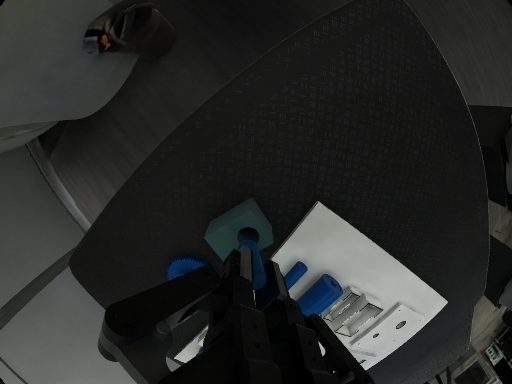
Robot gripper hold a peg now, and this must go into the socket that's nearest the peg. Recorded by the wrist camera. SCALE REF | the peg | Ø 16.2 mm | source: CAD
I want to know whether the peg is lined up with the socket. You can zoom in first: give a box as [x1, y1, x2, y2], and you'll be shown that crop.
[200, 190, 300, 290]
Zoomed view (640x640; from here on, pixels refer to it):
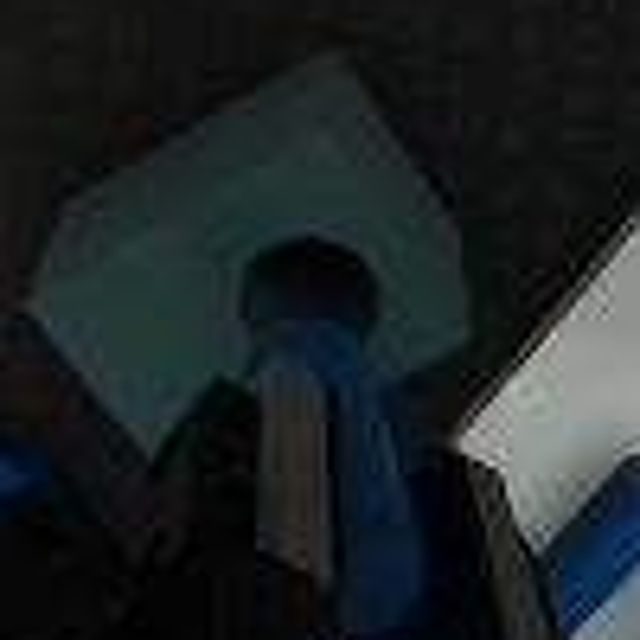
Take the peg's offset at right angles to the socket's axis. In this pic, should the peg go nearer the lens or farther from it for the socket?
Nearer
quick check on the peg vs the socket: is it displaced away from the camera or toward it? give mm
away from the camera, 3.9 mm
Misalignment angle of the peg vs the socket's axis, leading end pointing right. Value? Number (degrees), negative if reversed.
-7
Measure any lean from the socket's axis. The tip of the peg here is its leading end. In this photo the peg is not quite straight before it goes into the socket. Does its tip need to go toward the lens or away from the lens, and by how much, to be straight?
Toward the lens, 7°
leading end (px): (304, 371)
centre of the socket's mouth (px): (308, 301)
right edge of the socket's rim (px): (380, 307)
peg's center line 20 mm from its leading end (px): (320, 443)
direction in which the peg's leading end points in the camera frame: [-0.12, -0.19, 0.97]
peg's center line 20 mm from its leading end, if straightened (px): (297, 459)
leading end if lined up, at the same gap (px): (305, 346)
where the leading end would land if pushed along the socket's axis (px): (308, 326)
